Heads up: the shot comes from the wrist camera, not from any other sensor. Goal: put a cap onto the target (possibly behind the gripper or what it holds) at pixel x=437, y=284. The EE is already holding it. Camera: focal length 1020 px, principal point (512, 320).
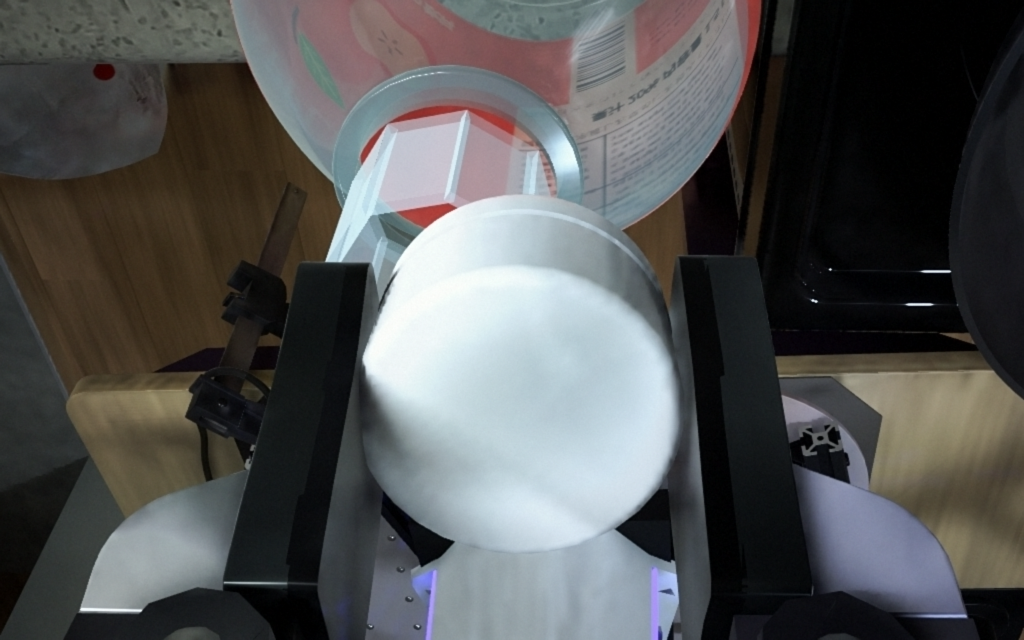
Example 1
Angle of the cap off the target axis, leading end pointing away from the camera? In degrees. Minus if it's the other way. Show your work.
If it were straight, the cap would be seen about 42° from end-on
It's seen about 25° from end-on
Its rear end leans 42 - 25 = 17° nearer to the camera, so its leading end points further from the camera
Answer: 17
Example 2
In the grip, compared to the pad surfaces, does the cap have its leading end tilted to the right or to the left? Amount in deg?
1° right
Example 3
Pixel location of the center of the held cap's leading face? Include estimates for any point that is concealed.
(523, 330)
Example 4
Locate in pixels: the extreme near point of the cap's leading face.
(547, 194)
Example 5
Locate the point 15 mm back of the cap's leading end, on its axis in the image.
(517, 395)
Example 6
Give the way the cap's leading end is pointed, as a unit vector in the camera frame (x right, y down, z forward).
[0.05, -0.41, 0.91]
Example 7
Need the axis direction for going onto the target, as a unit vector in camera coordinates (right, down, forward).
[0.07, -0.66, 0.74]
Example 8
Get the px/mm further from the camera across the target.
6.7
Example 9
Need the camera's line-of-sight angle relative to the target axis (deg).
41
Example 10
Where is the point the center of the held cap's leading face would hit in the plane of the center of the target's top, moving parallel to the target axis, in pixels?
(527, 291)
